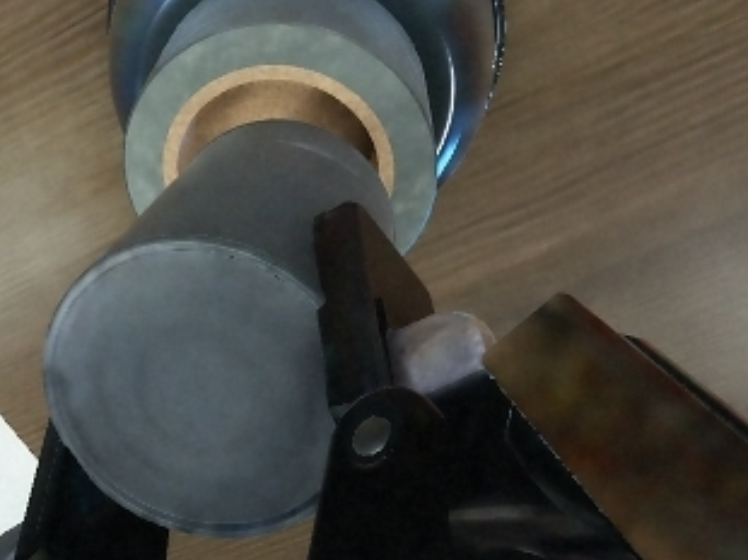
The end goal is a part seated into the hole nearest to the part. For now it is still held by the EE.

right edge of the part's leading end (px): [393, 251]
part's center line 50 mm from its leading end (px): [222, 347]
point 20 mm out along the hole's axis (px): [268, 219]
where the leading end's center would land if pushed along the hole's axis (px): [291, 162]
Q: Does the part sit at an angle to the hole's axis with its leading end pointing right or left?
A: right
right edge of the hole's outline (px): [377, 190]
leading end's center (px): [281, 227]
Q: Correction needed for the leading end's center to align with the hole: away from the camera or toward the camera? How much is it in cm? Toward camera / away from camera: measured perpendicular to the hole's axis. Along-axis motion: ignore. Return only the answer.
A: away, 0.3 cm
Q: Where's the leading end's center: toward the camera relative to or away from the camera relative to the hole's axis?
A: toward
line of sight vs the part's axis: 22°
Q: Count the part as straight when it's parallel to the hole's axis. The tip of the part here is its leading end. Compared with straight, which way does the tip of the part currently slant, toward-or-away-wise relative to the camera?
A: Away from the camera
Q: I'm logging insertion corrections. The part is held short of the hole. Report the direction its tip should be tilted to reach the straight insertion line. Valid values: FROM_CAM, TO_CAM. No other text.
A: TO_CAM
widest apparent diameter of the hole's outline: 203 px
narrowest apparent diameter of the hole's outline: 179 px
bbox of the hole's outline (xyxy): [176, 79, 378, 259]
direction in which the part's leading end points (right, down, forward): [0.22, -0.28, 0.93]
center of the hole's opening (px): [276, 174]
